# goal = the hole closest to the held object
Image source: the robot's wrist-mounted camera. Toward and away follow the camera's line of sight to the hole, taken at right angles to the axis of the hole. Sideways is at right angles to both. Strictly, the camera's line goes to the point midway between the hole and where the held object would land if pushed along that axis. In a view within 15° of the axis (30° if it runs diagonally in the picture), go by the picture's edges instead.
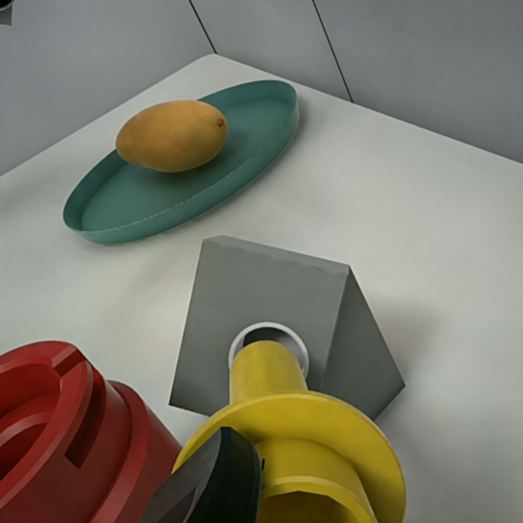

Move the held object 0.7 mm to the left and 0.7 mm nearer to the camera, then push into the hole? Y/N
No. Swing the held object's rear end 13° to the left, pivoting on its leading end. Then make that move, and guide it straight in.
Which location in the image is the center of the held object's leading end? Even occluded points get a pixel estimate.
[265, 373]
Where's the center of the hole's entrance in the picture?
[268, 362]
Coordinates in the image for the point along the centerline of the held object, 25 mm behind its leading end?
[271, 411]
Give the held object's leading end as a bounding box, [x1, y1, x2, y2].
[229, 339, 300, 406]
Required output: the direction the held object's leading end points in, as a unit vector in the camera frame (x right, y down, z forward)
[-0.05, -0.17, 0.98]
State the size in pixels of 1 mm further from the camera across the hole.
3.3
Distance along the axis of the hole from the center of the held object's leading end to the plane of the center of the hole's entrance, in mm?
8.6 mm
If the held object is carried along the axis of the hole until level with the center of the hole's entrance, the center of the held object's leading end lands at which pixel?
[269, 365]
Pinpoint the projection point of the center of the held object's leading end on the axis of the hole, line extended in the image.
[263, 370]
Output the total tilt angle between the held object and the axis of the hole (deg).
13
